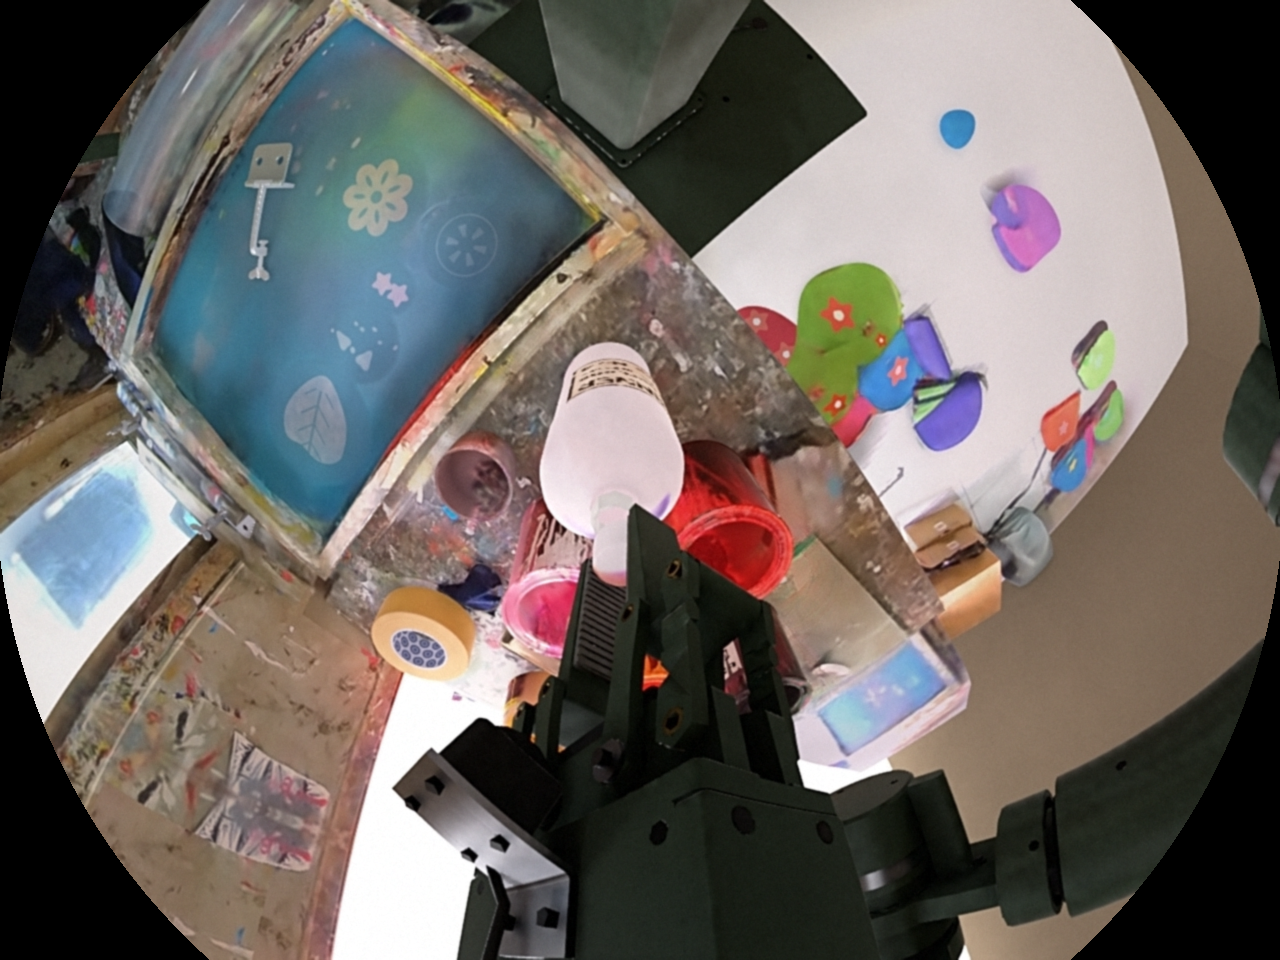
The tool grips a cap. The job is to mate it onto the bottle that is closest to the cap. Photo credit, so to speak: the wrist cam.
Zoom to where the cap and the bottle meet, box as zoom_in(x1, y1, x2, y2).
zoom_in(550, 470, 670, 590)
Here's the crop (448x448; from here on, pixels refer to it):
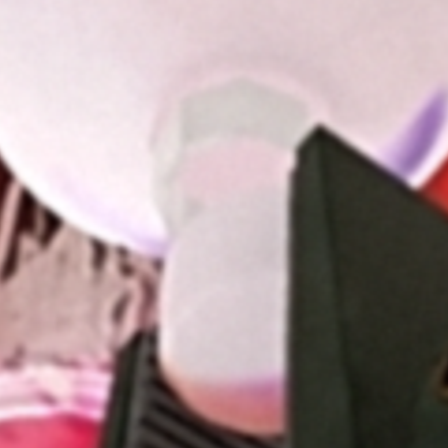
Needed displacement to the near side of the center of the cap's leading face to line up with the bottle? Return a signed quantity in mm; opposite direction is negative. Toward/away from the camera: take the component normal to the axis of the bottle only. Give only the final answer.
+7.7
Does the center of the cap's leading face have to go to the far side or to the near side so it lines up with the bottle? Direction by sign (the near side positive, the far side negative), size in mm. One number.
+7.7
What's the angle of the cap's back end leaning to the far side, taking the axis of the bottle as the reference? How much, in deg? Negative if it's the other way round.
-1
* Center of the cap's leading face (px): (273, 277)
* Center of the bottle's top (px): (243, 203)
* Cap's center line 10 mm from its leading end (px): (275, 325)
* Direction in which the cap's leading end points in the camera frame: [-0.06, -0.44, 0.90]
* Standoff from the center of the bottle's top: 5.6 mm
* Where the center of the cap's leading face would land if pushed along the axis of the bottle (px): (271, 251)
